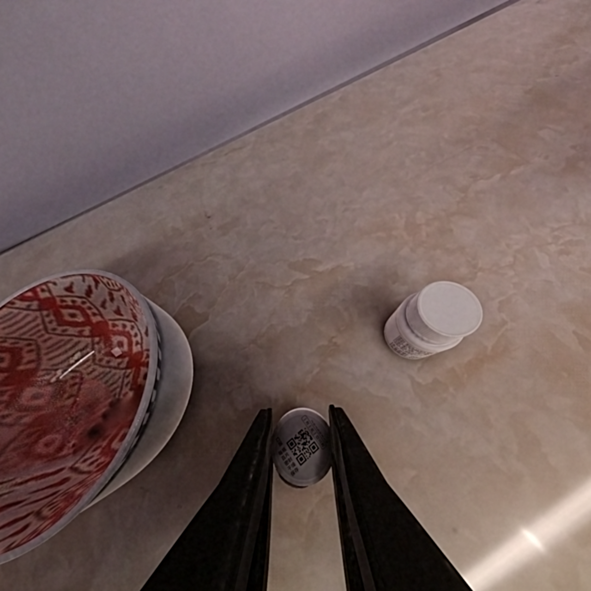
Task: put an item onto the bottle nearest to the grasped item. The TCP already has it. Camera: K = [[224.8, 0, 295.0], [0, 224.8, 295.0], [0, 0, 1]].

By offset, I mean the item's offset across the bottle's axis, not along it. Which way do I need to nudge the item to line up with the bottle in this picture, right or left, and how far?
Left, 3.2 mm
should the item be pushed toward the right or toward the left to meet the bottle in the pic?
toward the left
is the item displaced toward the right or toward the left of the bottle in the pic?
toward the right
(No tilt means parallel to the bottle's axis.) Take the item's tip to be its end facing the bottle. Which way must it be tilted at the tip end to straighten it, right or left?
right
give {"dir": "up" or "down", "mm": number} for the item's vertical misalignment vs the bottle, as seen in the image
{"dir": "up", "mm": 7.9}
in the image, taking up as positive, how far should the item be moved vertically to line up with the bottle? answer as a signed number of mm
-7.9 mm
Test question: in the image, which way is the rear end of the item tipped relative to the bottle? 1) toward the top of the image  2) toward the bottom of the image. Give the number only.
1
